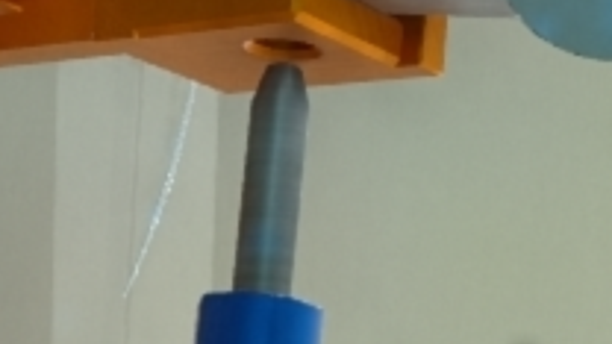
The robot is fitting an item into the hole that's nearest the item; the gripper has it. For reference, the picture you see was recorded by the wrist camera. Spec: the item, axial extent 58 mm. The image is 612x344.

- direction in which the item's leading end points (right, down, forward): [0.10, -0.99, 0.11]
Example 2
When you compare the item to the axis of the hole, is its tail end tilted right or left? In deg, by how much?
left, 1°
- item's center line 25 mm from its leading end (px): (259, 310)
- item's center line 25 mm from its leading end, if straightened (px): (262, 314)
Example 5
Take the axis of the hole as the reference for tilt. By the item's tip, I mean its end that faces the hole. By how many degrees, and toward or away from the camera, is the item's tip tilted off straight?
6 degrees, away from the camera.
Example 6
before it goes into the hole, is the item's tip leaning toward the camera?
no
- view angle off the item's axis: 71°
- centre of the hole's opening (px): (283, 48)
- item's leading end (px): (284, 67)
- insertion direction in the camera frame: [0.09, -1.00, 0.00]
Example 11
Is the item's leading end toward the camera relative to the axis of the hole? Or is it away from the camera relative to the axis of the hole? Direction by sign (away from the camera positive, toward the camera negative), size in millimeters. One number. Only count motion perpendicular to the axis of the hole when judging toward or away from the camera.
0
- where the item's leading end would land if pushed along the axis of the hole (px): (286, 49)
